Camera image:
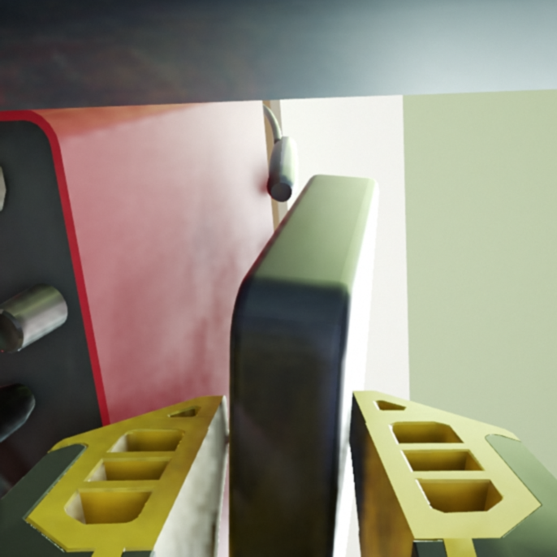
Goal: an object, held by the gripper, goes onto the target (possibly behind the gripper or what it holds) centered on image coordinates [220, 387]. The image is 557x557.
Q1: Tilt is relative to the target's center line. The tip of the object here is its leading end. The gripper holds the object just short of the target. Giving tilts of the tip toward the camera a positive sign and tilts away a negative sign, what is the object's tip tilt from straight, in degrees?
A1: +11.8°
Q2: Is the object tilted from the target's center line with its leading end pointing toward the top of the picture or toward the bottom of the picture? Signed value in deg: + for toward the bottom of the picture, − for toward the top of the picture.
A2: -0.5
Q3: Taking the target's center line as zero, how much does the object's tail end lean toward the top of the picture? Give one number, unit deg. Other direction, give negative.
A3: -0.5
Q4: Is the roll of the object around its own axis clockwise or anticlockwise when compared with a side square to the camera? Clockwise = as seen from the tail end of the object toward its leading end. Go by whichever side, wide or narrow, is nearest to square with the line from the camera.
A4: Anticlockwise
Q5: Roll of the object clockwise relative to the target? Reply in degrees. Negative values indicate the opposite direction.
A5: 0.1
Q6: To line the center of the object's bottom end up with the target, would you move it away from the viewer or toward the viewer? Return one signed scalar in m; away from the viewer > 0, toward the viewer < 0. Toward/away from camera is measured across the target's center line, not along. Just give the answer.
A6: 0.006
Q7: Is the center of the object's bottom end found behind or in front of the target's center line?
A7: In front
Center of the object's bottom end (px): [276, 399]
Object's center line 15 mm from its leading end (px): [332, 405]
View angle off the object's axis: 81.5 degrees
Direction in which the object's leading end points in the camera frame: [-0.99, -0.09, 0.12]
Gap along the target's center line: 0.019 m
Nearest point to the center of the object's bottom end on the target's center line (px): [284, 394]
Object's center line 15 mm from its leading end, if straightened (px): [330, 405]
